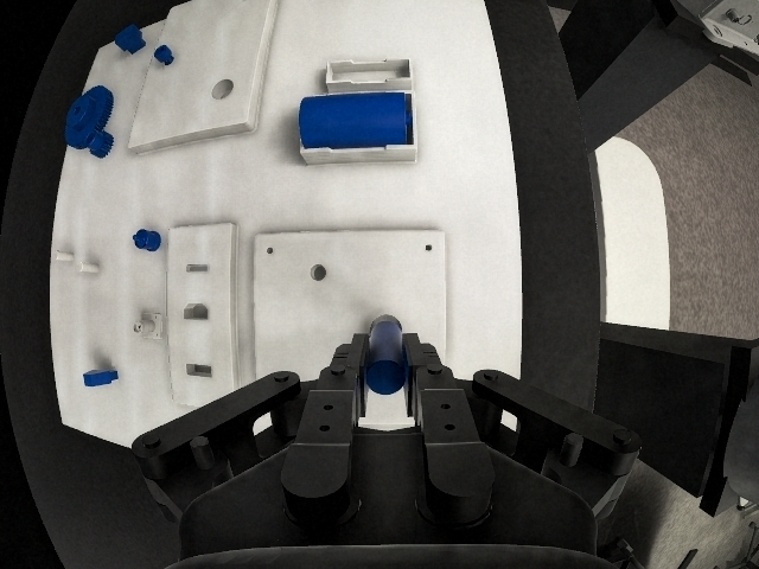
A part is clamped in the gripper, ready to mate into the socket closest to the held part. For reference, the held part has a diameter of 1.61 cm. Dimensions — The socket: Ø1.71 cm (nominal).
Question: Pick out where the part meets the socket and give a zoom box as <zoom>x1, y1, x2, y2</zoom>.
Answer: <zoom>320, 280, 440, 400</zoom>
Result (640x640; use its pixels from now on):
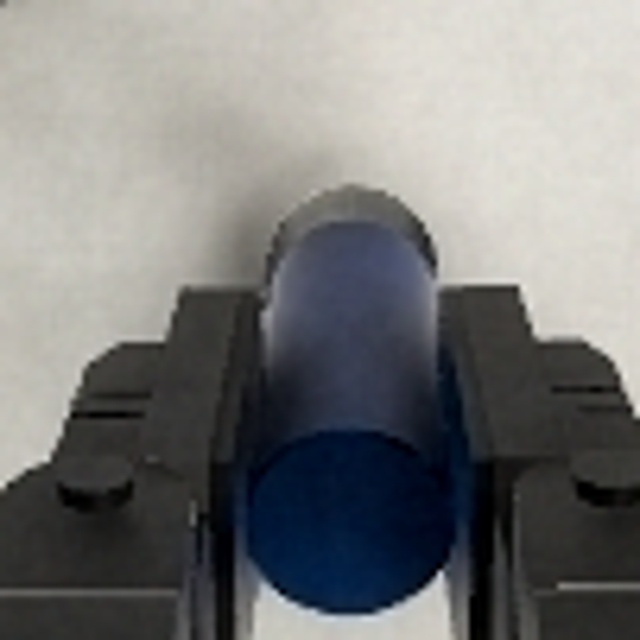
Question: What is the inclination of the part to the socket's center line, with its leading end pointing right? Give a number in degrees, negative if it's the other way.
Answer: -1
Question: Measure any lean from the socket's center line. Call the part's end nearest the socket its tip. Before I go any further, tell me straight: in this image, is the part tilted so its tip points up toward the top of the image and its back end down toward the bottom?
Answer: Yes
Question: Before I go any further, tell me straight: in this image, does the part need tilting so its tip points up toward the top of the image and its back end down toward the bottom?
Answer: No
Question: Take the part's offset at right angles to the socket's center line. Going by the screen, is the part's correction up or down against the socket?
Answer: The correction is up on the screen.
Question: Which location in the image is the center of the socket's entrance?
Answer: (352, 270)
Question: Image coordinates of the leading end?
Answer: (352, 294)
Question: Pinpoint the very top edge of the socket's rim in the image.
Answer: (352, 186)
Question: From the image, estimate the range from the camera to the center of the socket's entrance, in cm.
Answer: 18.8 cm
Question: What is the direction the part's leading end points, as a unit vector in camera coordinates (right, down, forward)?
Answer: [0.02, -0.21, 0.98]
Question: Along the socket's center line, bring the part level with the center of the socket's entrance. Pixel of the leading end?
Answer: (353, 288)
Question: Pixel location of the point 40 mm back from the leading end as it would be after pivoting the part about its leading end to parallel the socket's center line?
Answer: (339, 355)
